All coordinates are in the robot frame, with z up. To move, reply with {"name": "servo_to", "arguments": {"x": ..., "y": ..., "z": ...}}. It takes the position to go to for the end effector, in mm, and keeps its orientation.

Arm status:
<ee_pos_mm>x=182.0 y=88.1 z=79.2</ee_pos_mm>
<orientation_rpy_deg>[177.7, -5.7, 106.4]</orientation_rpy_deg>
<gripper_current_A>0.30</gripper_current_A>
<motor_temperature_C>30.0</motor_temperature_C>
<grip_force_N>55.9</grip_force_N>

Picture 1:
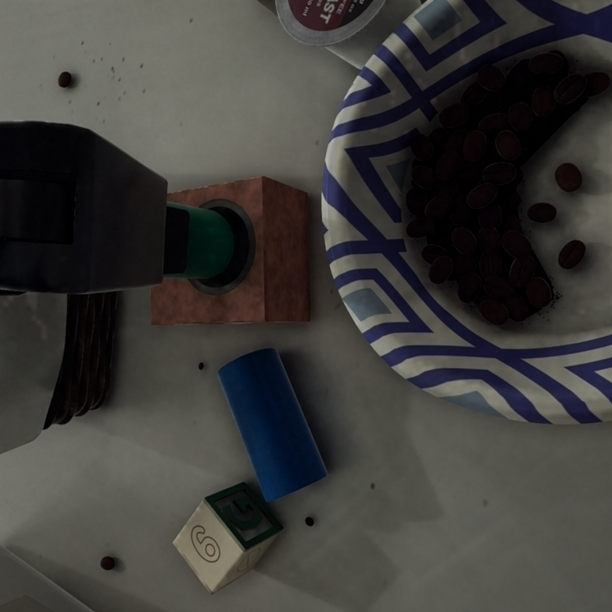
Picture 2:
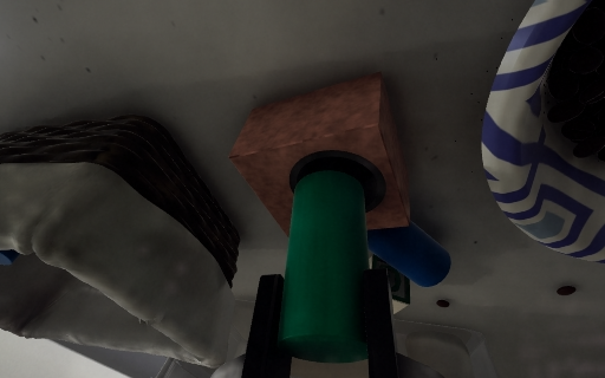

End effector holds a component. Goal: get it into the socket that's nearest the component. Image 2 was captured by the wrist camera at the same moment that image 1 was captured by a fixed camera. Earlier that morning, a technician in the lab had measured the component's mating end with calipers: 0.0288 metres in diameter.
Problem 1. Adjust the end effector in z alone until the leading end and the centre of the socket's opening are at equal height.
{"name": "servo_to", "arguments": {"x": 182.0, "y": 88.1, "z": 74.9}}

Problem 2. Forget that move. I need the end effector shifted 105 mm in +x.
{"name": "servo_to", "arguments": {"x": 287.0, "y": 88.1, "z": 79.2}}
